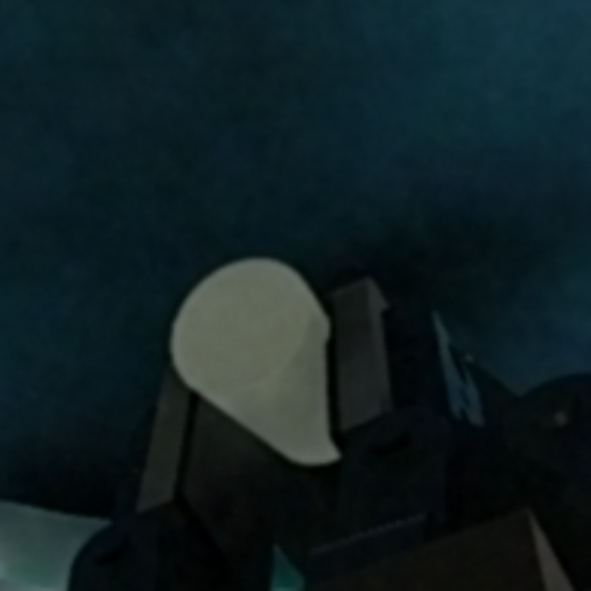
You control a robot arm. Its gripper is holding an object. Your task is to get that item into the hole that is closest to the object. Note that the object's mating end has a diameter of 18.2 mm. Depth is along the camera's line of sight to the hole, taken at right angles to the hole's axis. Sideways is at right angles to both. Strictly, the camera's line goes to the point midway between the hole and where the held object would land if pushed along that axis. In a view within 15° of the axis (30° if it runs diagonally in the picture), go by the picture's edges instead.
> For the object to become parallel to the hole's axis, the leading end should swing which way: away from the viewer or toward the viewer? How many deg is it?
Toward, 4°
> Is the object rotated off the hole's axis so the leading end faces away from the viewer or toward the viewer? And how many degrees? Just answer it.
Away, 4°
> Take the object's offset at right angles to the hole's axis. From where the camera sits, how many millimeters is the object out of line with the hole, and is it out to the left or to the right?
1 mm, to the left
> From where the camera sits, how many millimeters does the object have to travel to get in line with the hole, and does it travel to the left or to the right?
1 mm, to the right
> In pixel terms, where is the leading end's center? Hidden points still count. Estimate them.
x=322, y=414
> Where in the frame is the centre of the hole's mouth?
x=374, y=463
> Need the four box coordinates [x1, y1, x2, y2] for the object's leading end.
[271, 364, 375, 465]
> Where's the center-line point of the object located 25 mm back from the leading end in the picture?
x=245, y=332
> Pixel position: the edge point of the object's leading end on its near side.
x=354, y=449
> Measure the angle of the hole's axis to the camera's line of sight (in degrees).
36°
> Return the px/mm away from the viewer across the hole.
5.5
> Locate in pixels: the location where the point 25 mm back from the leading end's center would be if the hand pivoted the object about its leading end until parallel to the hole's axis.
x=240, y=323
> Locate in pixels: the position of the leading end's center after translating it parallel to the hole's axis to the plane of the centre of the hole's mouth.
x=370, y=467
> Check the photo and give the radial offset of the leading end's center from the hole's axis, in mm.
1 mm
